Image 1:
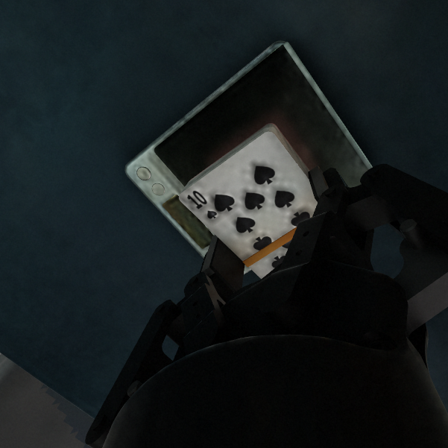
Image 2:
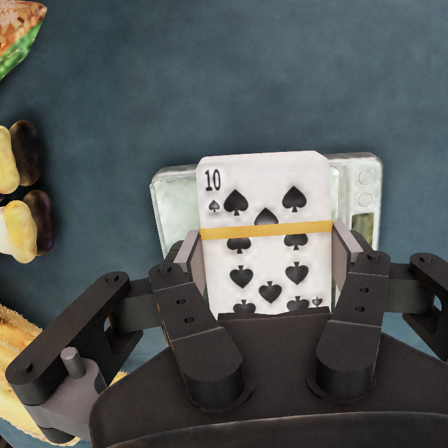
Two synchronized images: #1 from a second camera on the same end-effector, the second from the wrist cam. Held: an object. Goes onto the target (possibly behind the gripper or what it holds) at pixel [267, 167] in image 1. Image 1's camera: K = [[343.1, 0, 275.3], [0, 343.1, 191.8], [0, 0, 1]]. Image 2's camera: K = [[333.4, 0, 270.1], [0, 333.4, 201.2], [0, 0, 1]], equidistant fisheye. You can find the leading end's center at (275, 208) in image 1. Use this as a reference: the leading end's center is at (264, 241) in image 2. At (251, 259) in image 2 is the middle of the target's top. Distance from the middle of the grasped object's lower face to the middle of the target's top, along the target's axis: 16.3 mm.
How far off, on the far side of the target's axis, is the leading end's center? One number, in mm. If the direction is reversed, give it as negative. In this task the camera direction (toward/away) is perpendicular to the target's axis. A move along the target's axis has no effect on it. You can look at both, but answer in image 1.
19
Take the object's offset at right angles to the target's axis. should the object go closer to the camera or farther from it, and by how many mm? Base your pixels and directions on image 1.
closer to the camera, 19 mm
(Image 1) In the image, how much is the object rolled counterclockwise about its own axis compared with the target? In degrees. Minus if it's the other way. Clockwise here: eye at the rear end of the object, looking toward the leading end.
-1
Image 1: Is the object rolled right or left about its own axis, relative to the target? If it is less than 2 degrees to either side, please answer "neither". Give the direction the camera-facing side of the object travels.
neither
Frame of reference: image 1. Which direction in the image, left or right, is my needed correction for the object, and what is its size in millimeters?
Left, 7 mm
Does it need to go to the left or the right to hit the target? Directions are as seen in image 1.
left
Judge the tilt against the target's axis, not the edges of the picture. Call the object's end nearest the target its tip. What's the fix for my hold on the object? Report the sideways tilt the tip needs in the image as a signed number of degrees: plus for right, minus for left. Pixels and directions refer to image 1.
8°
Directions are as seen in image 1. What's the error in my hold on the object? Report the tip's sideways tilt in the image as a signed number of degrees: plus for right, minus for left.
-8°
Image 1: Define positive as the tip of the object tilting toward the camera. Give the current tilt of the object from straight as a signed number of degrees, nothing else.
8
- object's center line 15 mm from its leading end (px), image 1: (277, 222)
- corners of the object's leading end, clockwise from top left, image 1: (183, 183), (273, 118), (355, 229), (276, 276)
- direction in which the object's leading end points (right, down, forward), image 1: [-0.09, -0.48, 0.87]
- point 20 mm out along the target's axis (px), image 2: (251, 278)
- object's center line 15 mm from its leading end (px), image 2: (265, 250)
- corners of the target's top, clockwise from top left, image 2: (149, 183), (339, 168), (334, 316), (182, 328)
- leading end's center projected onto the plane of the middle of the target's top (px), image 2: (263, 227)
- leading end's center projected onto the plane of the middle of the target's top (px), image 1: (275, 197)
